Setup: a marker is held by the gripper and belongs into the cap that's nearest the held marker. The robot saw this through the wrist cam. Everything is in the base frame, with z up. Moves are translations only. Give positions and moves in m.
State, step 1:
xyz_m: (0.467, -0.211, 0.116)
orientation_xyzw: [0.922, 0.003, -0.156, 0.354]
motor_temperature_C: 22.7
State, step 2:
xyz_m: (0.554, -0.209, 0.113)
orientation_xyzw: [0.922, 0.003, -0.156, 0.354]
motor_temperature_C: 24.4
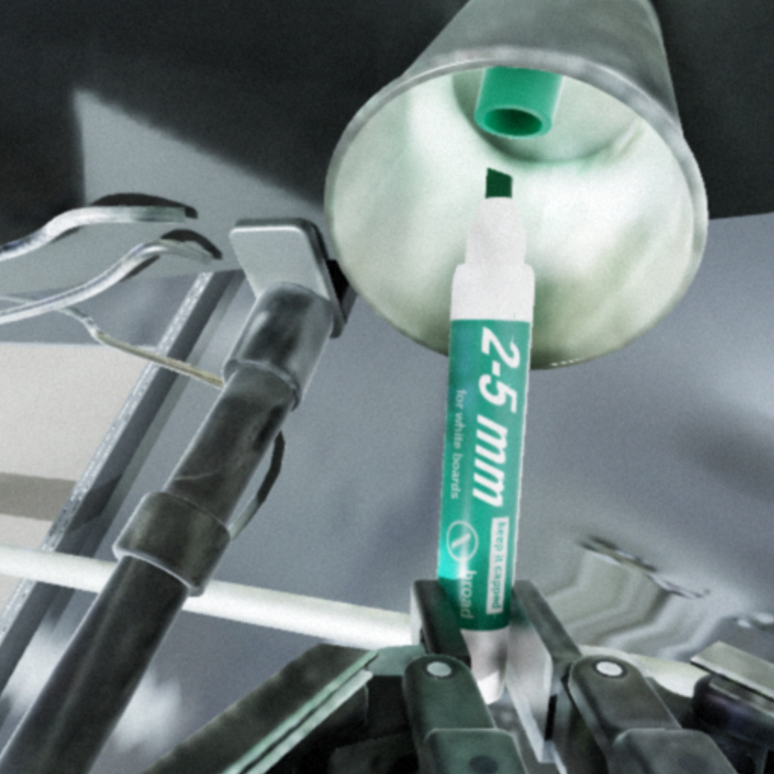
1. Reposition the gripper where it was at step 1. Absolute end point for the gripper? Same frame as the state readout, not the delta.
(0.467, -0.211, 0.116)

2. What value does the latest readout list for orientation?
[0.922, 0.003, -0.156, 0.354]
